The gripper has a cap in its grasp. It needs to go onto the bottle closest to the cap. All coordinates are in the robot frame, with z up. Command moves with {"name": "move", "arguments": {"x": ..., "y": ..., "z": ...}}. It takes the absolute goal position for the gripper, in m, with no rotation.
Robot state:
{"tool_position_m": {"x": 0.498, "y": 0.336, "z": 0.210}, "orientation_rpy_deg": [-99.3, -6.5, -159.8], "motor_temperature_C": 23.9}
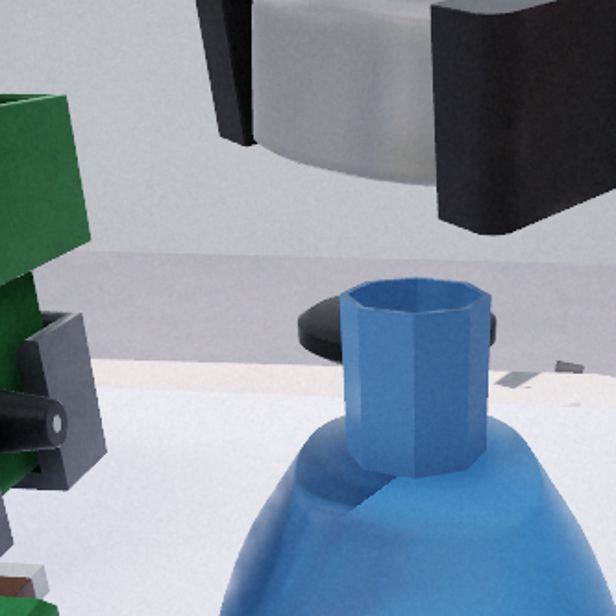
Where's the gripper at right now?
{"x": 0.498, "y": 0.336, "z": 0.210}
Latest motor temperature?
23.9 C
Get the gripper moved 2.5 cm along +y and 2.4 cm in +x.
{"name": "move", "arguments": {"x": 0.522, "y": 0.361, "z": 0.210}}
